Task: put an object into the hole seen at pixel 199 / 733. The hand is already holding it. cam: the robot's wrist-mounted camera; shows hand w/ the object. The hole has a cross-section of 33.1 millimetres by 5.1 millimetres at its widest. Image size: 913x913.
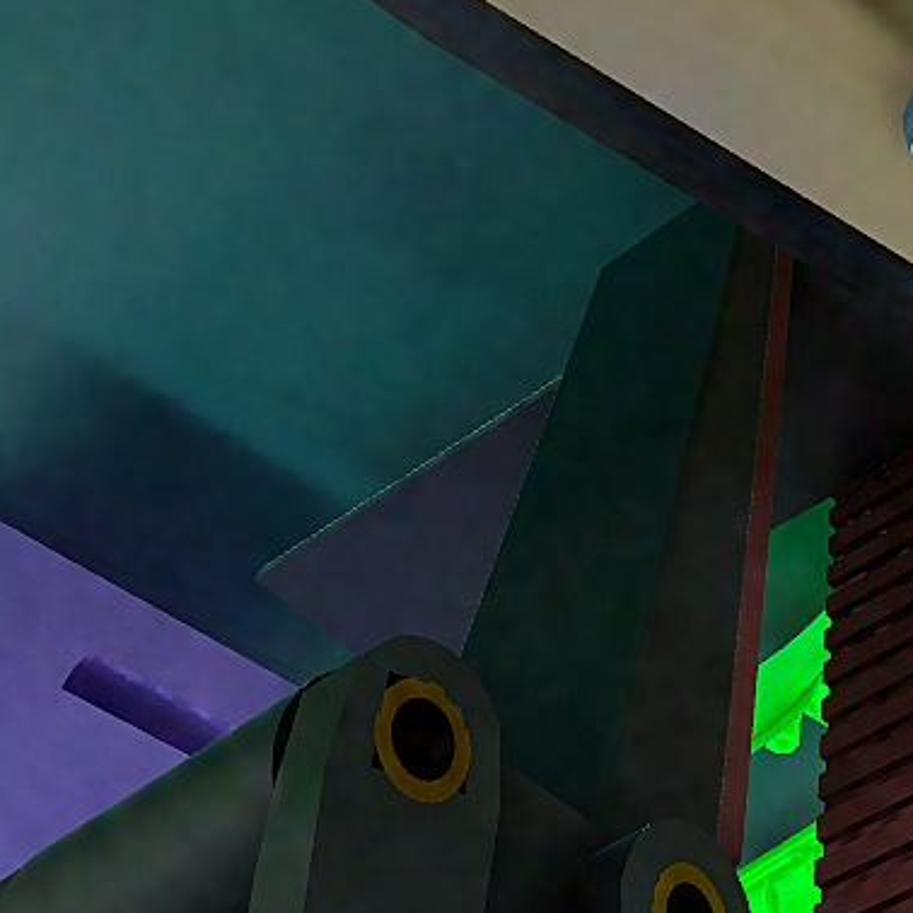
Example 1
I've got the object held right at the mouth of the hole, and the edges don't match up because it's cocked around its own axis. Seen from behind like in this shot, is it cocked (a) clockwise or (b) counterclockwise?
a
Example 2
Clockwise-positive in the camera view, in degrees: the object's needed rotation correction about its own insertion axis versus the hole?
-2.1°
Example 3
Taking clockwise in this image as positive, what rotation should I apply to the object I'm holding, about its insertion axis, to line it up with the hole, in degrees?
-2.1°
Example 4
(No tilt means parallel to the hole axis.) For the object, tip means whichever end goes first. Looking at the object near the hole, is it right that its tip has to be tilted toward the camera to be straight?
No
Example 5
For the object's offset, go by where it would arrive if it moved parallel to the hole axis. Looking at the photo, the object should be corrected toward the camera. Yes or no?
Yes
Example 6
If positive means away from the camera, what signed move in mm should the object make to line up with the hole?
-19.6 mm
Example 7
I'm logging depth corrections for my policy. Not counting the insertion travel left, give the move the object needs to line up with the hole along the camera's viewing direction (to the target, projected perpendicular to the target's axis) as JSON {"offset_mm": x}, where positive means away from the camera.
{"offset_mm": -19.6}
